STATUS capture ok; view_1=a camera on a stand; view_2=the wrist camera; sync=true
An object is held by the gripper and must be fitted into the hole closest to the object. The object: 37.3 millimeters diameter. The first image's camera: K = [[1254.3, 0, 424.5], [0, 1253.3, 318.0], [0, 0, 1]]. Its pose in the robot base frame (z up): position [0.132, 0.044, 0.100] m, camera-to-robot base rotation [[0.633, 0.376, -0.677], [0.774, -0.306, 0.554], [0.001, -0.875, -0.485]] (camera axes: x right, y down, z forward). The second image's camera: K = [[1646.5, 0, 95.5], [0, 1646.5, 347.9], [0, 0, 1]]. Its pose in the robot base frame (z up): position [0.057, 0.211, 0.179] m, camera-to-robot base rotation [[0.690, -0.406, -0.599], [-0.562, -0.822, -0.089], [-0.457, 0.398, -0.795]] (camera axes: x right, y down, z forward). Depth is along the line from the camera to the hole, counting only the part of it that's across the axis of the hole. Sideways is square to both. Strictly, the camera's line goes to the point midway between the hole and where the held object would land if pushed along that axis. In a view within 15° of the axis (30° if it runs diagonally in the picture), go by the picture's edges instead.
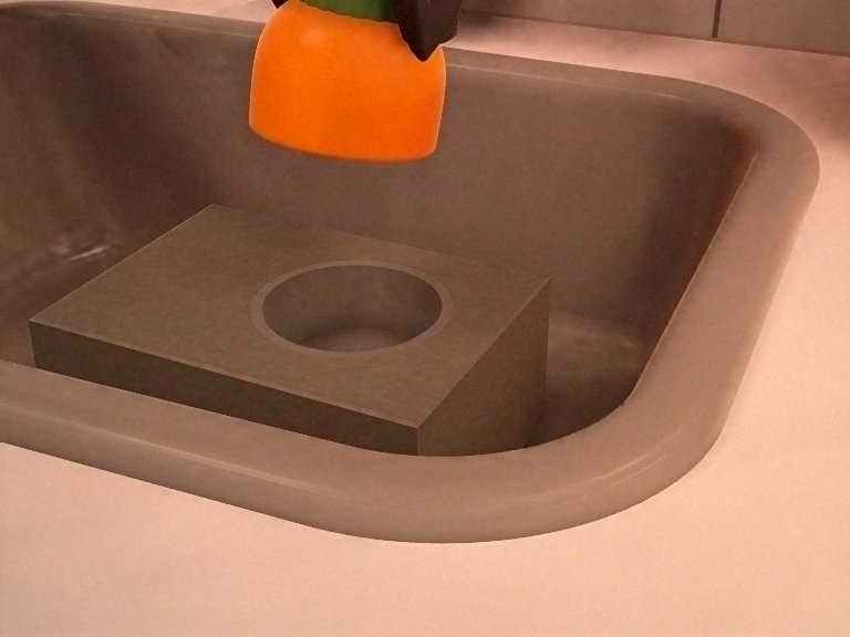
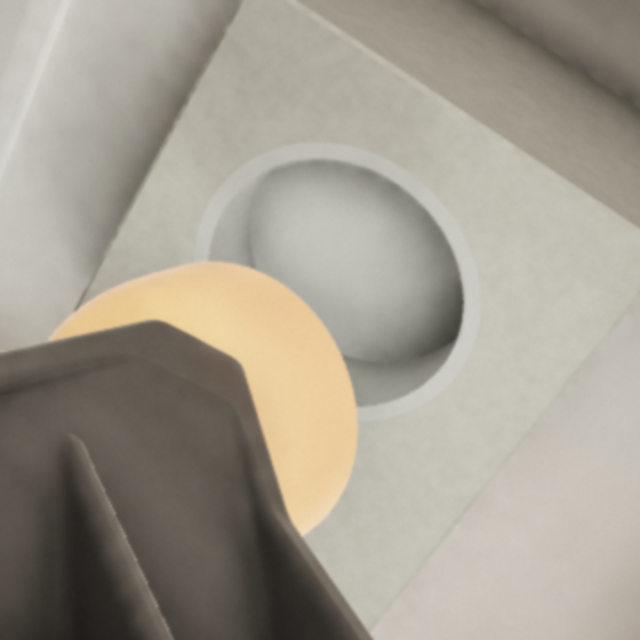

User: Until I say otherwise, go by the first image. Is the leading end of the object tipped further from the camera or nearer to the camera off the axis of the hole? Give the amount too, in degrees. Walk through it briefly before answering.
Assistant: Leading end at (341, 135)
20 mm back along its center line: (355, 33)
If it were straight, that would be at (338, 34)
The difference has a component of 3.3 px further from the camera
At about 1.51 px/mm, that's 3.3 / 1.51 = 2.2 mm
Its back end leans asin(2.2 / 20) = 6° that way, so its leading end points nearer to the camera
=> 6° nearer

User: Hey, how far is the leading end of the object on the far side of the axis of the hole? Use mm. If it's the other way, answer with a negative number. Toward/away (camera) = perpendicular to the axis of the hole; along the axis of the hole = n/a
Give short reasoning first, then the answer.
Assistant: The first image: leading end at (341, 135), hole at (351, 305)
The second image: leading end at (224, 406), hole at (331, 287)
Let g be the gap along the axis, d the offset away from the first image's camera, and s the offset to the right in the first image
s ≈ -0.9 mm
In the first image it looks 33.4 mm out along the axis: 0.88 g + 0.47 d = 33.4
In the second image it looks 0.3 mm across the axis (right is positive): -0.78 d - 0.62 s = 0.3
Solving: g = 37.8 mm, d = 0.3 mm
=> 0.3

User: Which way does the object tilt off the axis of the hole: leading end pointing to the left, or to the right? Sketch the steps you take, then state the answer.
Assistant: Leading end at (341, 135)
20 mm back along its center line: (355, 33)
If it were straight, that would be at (338, 34)
The difference has a component of 16.9 px to the right
At about 5.3 px/mm, that's 16.9 / 5.3 = 3.2 mm
Its back end leans asin(3.2 / 20) = 9° that way, so its leading end points to the left
=> left

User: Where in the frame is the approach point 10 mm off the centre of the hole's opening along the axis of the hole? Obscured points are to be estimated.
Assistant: (350, 263)

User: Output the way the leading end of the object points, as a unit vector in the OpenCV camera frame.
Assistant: [-0.15, 0.92, 0.37]

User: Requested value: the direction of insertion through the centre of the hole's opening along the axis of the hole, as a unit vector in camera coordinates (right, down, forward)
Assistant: [0.00, 0.87, 0.48]

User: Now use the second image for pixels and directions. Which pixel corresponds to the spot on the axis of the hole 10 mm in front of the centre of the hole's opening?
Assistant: (306, 314)

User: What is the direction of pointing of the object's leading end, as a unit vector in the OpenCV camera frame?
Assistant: [0.56, -0.23, 0.80]

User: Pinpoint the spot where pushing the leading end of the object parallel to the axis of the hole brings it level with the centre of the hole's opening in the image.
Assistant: (328, 293)

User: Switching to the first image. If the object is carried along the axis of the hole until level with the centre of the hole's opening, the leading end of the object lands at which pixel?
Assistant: (347, 304)

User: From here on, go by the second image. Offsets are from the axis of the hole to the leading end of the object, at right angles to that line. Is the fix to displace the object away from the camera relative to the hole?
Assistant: No

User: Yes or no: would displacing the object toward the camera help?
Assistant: Yes
